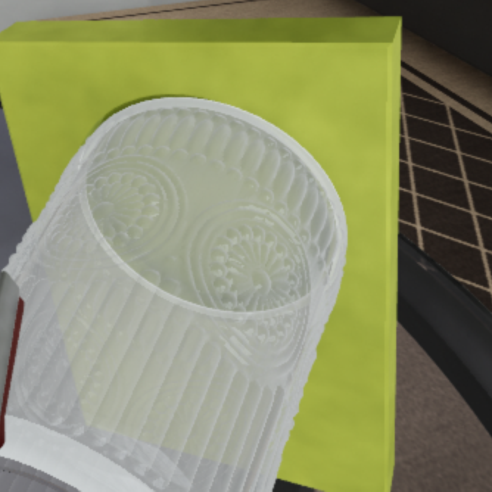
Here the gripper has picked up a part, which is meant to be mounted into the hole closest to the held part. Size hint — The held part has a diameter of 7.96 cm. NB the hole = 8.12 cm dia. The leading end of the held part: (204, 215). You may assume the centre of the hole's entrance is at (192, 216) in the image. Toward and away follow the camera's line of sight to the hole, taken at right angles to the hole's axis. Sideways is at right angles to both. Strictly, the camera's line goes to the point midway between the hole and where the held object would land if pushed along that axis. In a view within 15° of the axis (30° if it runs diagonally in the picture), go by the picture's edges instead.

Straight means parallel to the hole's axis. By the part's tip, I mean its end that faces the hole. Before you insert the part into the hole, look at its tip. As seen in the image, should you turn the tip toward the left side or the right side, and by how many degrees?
The right side, 4 degrees

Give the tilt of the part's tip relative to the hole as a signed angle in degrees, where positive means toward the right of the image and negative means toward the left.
-4°
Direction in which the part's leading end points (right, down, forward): [0.38, -0.54, 0.75]

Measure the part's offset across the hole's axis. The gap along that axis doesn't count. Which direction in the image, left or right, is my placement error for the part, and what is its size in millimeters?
Right, 2.7 mm

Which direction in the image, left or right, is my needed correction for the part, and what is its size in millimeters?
Left, 2.7 mm
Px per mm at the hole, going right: 3.3

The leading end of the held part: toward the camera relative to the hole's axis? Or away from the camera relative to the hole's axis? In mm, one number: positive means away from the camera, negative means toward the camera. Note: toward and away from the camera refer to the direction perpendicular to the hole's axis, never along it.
-9.6
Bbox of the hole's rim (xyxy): [74, 94, 330, 322]

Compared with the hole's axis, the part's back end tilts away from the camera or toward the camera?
Away

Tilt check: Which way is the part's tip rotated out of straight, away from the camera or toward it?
The tip is rotated 3° toward the camera.
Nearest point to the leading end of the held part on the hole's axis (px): (183, 232)
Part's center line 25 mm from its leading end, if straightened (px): (172, 269)
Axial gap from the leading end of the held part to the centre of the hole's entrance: 8.2 mm
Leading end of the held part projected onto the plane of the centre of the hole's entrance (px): (213, 199)
